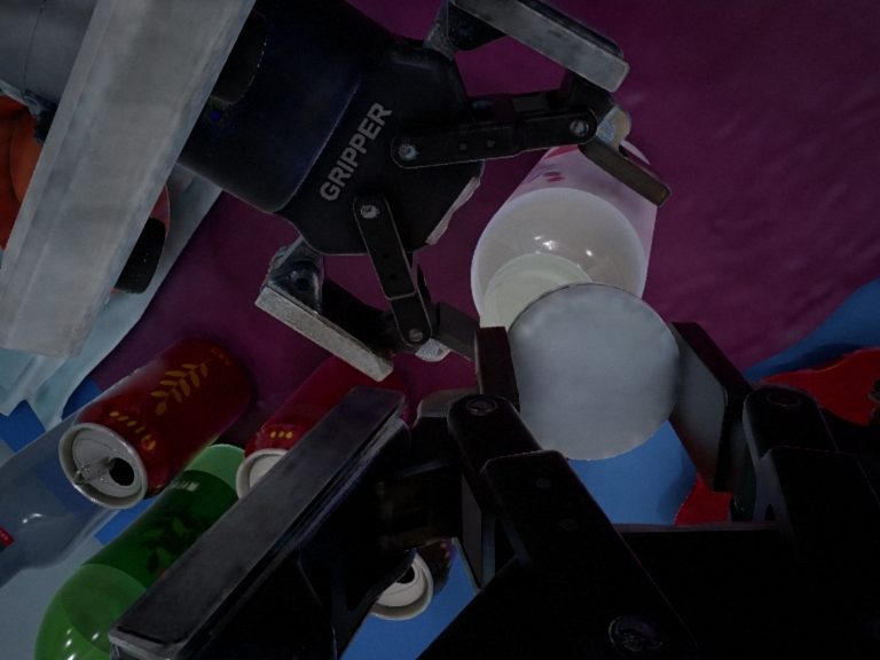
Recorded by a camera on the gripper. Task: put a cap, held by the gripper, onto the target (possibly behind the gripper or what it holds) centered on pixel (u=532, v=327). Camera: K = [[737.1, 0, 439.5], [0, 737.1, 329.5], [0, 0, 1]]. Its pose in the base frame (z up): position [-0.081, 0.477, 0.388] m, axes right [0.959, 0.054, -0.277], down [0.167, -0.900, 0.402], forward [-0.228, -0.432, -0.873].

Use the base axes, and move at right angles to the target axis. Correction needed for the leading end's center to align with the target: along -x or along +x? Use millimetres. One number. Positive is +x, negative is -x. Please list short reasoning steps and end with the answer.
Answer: Move right ≈ -16.0 mm, along [0.99, -0.17, 0.00]
Move to the far side ≈ 25.1 mm, along [-0.17, -0.99, 0.00]
x: -16.0 × 0.99 + 25.1 × -0.17 = -20.1 mm
Answer: -20.1

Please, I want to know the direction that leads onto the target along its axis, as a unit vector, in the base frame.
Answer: [0.00, 0.00, -1.00]

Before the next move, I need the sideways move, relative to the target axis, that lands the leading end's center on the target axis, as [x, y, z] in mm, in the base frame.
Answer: [-20.1, -21.9, 0.0]

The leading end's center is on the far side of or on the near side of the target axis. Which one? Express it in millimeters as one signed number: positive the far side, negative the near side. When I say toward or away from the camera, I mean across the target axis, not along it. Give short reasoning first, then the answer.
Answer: Leading end at (584, 363), target at (532, 327)
Gap along the axis ≈ 61.8 mm
Pushed straight on, it lands at (605, 274)
Its miss has a component of 73.9 px to the near side
Scale that way ≈ 2.95 px/mm
Offset = 73.9 / 2.95 = 25.1 mm
Answer: -25.1

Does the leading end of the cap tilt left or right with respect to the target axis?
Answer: left

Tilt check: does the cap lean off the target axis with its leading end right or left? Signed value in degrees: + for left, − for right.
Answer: 12

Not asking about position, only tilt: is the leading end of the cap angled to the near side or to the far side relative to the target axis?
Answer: far side
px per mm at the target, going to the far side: 2.8
